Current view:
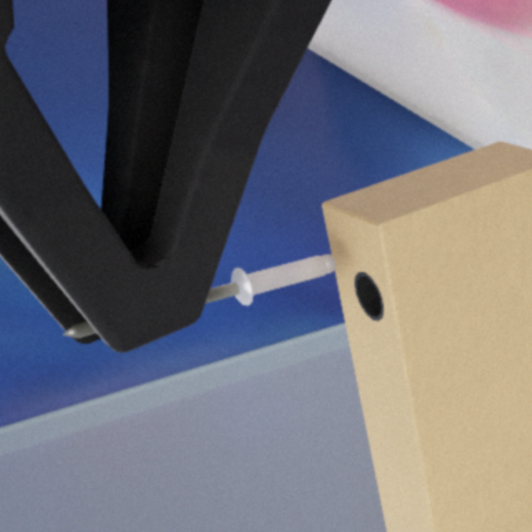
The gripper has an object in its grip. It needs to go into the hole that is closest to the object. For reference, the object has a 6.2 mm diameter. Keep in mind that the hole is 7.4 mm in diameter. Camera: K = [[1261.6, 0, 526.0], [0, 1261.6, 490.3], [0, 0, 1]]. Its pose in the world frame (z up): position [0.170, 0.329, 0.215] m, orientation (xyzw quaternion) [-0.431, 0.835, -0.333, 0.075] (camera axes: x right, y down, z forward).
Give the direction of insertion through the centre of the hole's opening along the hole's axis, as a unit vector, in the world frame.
[0.00, -1.00, 0.00]

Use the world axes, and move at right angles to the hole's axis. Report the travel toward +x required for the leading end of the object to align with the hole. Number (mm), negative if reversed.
-6.0

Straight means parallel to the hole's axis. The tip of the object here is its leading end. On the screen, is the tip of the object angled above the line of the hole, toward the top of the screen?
No

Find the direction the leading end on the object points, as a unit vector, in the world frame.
[-0.01, -0.99, -0.11]

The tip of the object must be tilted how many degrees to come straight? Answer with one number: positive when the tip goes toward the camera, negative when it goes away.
+4.0°

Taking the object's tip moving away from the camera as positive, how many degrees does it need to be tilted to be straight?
-4.0°

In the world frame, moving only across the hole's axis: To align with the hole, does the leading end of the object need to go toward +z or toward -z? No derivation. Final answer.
-z

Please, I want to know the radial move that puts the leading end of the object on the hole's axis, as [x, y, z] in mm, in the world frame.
[-6.0, 0.0, -4.4]
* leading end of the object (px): (334, 261)
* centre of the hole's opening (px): (369, 296)
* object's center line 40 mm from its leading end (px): (108, 322)
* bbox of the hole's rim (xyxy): [356, 276, 381, 316]
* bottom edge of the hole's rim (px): (377, 317)
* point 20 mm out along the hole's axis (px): (265, 337)
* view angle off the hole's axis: 63.3 degrees
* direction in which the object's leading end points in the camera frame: [0.76, -0.33, 0.56]
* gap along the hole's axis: 3.2 mm
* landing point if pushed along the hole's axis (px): (350, 255)
